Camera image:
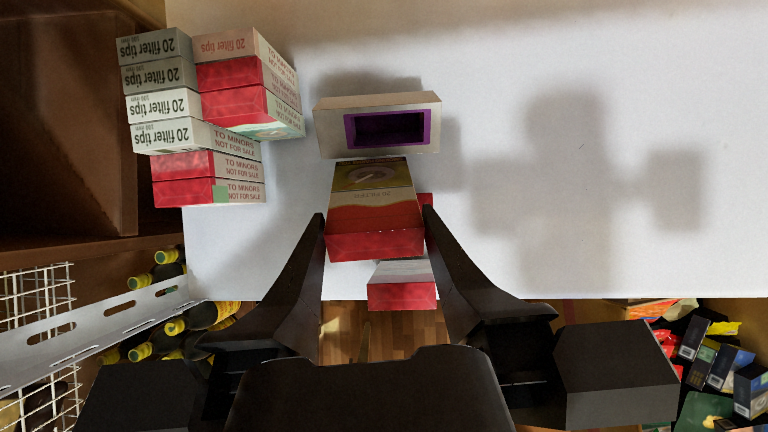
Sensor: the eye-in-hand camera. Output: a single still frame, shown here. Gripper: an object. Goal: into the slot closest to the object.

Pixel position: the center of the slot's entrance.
(387, 129)
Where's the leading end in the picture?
(371, 171)
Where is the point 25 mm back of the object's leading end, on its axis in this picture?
(372, 187)
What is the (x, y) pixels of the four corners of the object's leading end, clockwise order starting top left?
(335, 161), (405, 155), (406, 180), (339, 185)
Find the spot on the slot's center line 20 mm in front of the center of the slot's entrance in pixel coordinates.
(388, 138)
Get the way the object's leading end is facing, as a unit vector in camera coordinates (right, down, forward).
[-0.06, -0.61, 0.79]
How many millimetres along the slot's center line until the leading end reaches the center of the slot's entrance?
Can't tell exactly at this size: probably 0 to 22 mm. A closer look would help.
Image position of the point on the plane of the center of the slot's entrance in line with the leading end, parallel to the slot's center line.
(372, 165)
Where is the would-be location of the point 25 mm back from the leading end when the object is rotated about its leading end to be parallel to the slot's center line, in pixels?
(371, 185)
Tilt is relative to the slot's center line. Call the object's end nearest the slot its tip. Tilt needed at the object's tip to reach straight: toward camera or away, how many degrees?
Away, 3.6°
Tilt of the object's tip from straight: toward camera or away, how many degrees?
Toward, 3.6°
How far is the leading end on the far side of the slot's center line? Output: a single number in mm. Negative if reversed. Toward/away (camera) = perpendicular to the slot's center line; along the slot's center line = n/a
30.4
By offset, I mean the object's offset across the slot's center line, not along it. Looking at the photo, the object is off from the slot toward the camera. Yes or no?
No
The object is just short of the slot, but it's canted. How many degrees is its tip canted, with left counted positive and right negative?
+2.6°
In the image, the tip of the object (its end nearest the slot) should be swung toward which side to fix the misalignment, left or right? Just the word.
right
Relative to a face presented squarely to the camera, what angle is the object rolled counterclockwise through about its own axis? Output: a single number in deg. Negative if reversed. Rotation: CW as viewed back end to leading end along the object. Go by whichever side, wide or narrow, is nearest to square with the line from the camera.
2.2
